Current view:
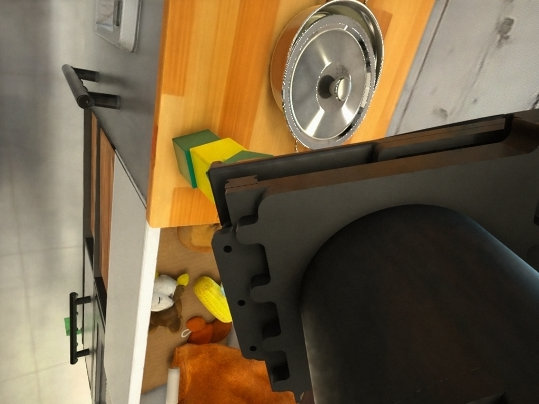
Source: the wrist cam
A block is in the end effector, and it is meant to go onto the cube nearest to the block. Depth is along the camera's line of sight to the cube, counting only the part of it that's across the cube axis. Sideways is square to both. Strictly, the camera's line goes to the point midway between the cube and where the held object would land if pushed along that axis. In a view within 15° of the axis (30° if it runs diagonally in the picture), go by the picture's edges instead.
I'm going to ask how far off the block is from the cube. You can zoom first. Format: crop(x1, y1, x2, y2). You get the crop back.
crop(170, 100, 300, 230)
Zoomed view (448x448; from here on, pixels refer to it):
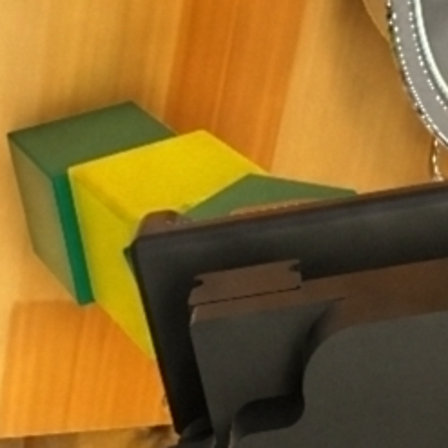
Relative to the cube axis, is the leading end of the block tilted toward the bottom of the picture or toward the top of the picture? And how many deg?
14.9° down
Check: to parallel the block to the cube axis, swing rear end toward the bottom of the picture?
Yes
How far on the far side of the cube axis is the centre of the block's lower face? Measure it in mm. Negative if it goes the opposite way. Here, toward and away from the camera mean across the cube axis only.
-4.7
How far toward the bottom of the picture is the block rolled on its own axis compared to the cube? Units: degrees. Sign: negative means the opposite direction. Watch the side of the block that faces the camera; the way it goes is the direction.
8.5
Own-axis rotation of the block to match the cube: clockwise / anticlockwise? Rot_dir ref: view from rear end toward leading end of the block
Clockwise
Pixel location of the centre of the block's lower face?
[214, 281]
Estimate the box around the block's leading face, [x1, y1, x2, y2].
[119, 170, 298, 391]
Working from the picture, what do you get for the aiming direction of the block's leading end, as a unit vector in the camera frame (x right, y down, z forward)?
[-0.65, -0.21, 0.73]
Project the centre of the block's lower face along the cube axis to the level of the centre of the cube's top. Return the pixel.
[193, 261]
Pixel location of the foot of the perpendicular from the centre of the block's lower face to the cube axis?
[235, 289]
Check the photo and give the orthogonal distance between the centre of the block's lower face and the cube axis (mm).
4.9
